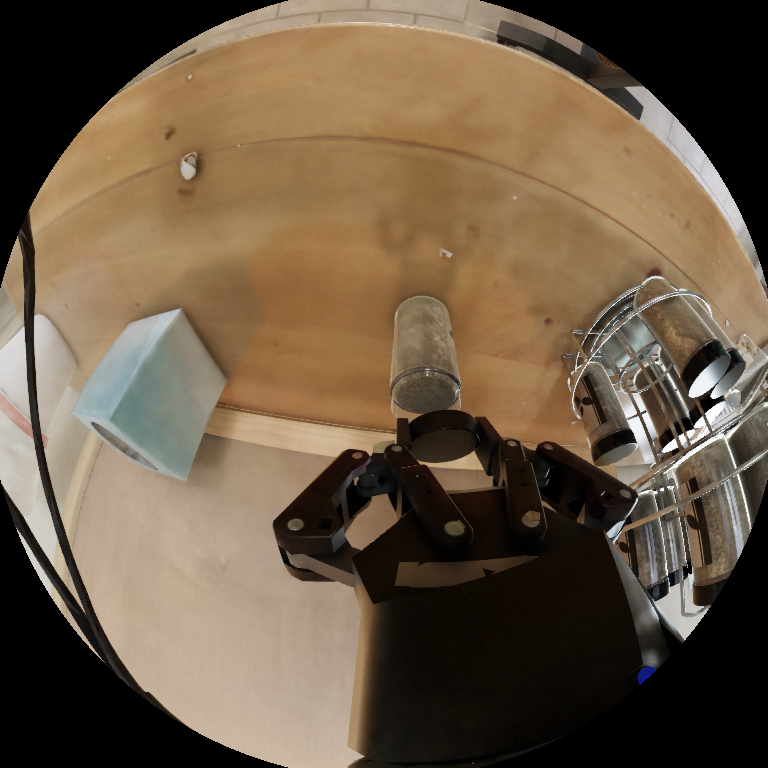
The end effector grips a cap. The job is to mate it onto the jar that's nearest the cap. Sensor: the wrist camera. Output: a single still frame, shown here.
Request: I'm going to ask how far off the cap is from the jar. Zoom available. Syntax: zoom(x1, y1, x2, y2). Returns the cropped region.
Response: zoom(380, 340, 530, 490)
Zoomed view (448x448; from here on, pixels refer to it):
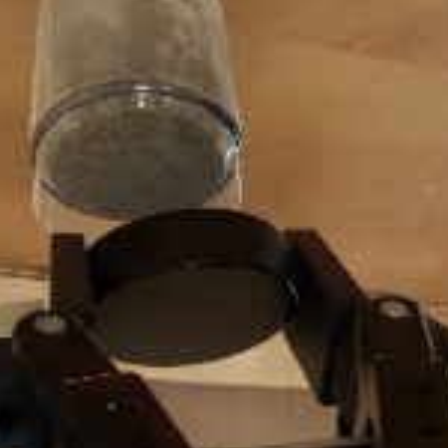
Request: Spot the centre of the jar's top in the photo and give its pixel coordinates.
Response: (137, 206)
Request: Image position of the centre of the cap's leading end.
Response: (182, 269)
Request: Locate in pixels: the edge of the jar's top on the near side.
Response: (132, 139)
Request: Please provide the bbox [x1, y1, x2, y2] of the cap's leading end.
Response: [75, 206, 288, 319]
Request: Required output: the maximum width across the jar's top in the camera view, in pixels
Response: 209
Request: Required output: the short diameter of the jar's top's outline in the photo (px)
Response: 121
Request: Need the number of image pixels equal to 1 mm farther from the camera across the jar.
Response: 3.0
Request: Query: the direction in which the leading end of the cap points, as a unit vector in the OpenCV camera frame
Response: [0.00, -0.76, 0.66]
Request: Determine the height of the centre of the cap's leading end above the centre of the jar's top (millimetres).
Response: 3.5
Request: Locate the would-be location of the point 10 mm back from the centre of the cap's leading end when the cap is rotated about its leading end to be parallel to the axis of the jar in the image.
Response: (184, 312)
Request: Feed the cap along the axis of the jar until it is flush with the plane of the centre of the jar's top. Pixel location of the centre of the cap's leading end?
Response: (181, 255)
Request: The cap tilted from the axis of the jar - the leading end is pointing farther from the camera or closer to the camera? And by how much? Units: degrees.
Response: 0.3° farther
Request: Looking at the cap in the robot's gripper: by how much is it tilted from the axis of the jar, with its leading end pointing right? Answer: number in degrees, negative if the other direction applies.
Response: -4.0
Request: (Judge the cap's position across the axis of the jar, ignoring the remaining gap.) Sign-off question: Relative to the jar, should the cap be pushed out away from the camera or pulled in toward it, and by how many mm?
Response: In toward the camera, 18.7 mm
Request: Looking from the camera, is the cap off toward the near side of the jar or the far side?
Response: Far side
